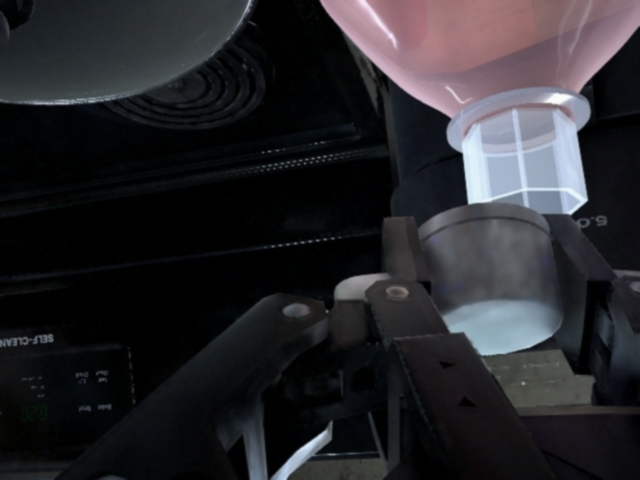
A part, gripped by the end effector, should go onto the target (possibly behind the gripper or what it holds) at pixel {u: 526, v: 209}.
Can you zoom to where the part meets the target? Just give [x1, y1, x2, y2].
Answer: [320, 90, 630, 400]
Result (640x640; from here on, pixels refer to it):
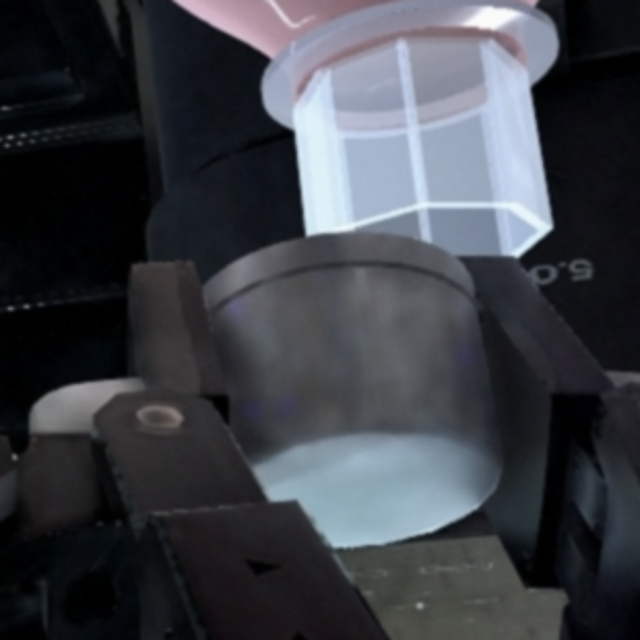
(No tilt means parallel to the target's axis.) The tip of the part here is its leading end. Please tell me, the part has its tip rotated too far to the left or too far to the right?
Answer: Too far to the left.
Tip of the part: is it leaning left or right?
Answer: Left.
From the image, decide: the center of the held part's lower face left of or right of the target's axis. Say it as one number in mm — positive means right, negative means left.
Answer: -11.7
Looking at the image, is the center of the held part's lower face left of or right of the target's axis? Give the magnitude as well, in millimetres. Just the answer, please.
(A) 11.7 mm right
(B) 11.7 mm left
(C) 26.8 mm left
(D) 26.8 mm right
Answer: B
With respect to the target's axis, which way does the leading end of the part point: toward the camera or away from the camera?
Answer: Away
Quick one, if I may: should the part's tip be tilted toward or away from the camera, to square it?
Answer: Toward
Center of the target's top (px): (426, 246)
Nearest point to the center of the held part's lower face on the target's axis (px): (434, 296)
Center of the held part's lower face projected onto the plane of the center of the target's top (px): (321, 258)
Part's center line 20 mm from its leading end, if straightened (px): (347, 480)
